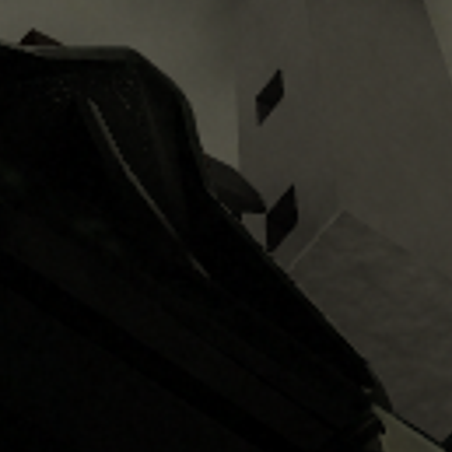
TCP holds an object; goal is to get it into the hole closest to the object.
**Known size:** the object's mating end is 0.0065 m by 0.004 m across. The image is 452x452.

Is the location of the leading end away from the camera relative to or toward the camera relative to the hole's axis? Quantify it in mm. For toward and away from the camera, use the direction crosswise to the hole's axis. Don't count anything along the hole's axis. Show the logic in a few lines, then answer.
Leading end at [262, 204], hole at [281, 219]
Gap along the axis ≈ 3.0 mm
Pushed straight in, it lands at [277, 214]
Its miss has a component of 6.1 px away from the camera
Scale that way ≈ 2.33 px/mm
Offset = 6.1 / 2.33 = 2.6 mm
Answer: 2.6 mm away
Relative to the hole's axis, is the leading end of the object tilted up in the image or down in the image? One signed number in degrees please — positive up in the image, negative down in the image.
5
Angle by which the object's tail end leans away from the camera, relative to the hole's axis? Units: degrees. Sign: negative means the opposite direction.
-22
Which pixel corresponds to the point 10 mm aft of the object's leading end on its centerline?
[220, 184]
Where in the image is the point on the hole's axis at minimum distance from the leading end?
[265, 209]
